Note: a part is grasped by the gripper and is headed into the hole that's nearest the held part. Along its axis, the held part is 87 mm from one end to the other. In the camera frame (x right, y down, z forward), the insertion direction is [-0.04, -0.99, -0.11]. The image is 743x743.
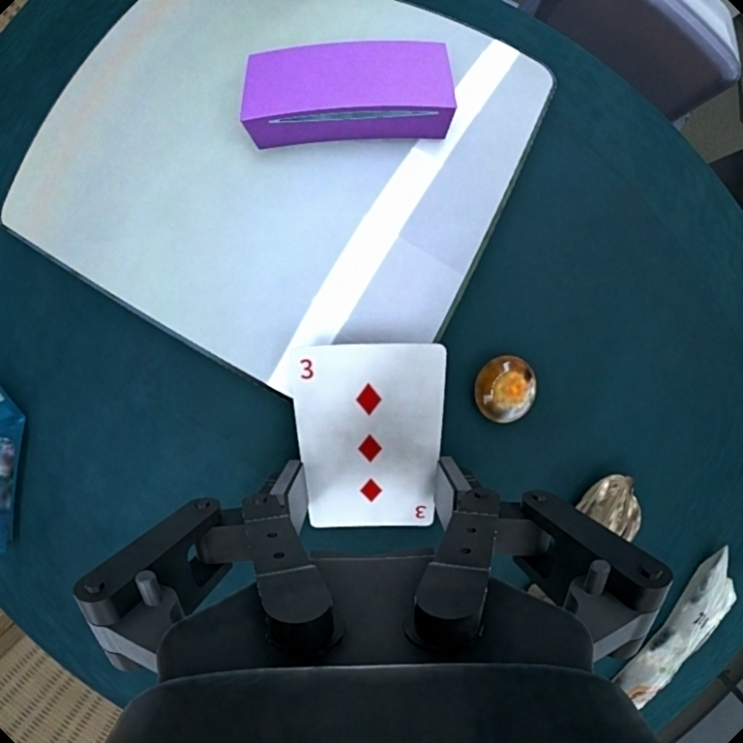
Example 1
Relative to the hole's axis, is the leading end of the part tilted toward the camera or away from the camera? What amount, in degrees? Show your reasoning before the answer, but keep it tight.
If it were straight, the part would be seen about 92° from end-on
It's seen about 105° from end-on
Its rear end leans 105 - 92 = 13° away from the camera, so its leading end points toward the camera
So: 13 degrees toward
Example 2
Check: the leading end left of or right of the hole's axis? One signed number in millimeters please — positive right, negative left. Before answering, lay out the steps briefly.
Leading end at [367, 344], hole at [353, 115]
Gap along the axis ≈ 92.4 mm
Pushed straight in, it lands at [358, 117]
Its miss has a component of 5.1 px right
Scale that way ≈ 2.52 px/mm
Offset = 5.1 / 2.52 = 2.0 mm
So: 2.0
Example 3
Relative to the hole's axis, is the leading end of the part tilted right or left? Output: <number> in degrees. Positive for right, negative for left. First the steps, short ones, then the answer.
Leading end at [367, 344]
50 mm back along its center line: [370, 462]
If it were straight, that would be at [372, 476]
The difference has a component of 1.8 px left
At about 2.52 px/mm, that's 1.8 / 2.52 = 0.7 mm
Its rear end leans asin(0.7 / 50) = 1° that way, so its leading end points right
So: 1
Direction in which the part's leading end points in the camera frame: [-0.02, -0.94, -0.34]
